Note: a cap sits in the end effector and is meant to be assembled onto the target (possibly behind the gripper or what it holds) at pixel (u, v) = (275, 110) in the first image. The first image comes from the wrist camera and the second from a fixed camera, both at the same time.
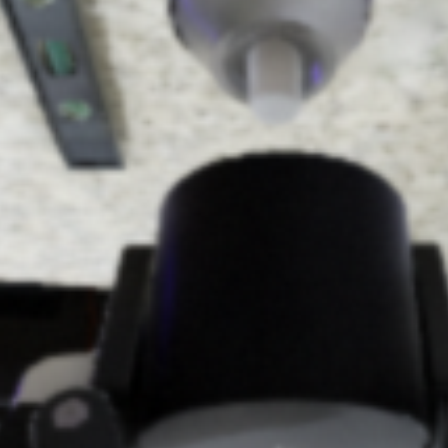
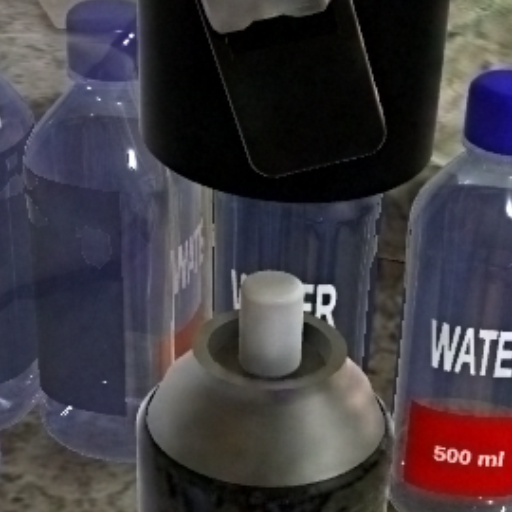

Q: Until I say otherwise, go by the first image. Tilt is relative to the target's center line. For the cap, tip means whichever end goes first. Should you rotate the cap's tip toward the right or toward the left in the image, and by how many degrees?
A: Toward the left, 1.9°
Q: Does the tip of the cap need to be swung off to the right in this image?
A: No.
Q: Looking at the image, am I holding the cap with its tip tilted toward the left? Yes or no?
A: No
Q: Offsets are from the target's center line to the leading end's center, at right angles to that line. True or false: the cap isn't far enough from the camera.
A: False
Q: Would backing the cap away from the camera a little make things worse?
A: Yes
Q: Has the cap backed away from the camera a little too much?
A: Yes
